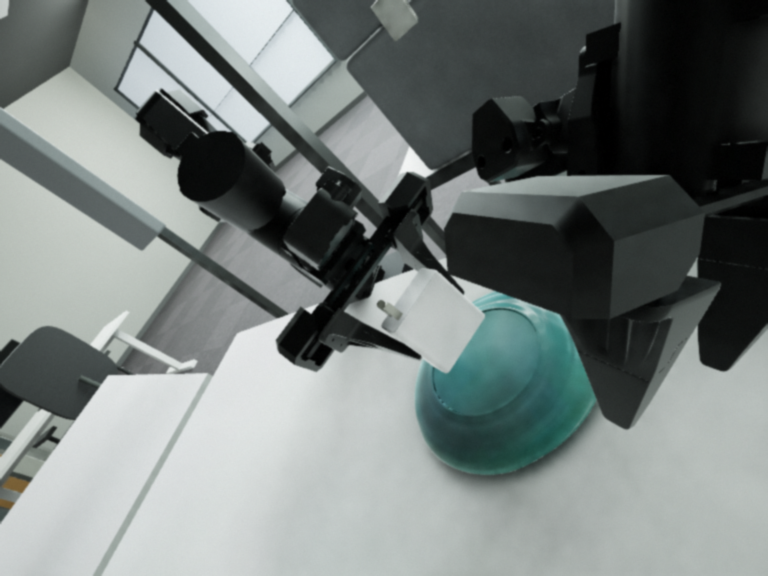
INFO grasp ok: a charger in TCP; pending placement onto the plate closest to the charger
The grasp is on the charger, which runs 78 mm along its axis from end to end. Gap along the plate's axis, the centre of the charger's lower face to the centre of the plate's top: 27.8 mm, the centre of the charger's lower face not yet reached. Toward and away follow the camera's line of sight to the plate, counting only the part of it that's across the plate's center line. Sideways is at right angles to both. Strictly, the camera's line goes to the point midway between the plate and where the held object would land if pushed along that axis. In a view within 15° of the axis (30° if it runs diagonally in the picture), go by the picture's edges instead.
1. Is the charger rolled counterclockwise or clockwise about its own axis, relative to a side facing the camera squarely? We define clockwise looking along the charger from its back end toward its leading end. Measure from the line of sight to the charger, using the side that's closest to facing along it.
Counterclockwise
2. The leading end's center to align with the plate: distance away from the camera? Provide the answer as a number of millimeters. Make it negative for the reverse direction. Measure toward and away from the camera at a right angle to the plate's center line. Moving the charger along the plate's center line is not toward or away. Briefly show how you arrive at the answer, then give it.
Leading end at (458, 340), plate at (480, 359)
Gap along the axis ≈ 27.8 mm
Pushed straight on, it lands at (476, 356)
Its miss has a component of 5.1 px away from the camera
Scale that way ≈ 0.87 px/mm
Offset = 5.1 / 0.87 = 5.9 mm
Final answer: -5.9
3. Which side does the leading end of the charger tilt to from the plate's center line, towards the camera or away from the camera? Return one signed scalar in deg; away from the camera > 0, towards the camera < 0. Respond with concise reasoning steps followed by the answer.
If it were straight, the charger would be seen about 48° from end-on
It's seen about 53° from end-on
Its back end leans 53 - 48 = 5° away from the camera, so its leading end points towards the camera
Final answer: -5
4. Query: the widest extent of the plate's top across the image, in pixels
133
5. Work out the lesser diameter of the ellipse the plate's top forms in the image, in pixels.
100
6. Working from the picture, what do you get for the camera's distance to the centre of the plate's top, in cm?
35.3 cm
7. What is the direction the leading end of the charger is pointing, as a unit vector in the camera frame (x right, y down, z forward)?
[0.71, 0.58, 0.41]
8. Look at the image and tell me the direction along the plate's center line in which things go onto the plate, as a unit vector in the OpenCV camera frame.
[0.65, 0.58, 0.49]
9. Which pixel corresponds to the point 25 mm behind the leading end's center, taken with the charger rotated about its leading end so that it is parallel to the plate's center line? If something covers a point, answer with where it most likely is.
(440, 324)
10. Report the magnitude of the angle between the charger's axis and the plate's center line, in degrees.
6
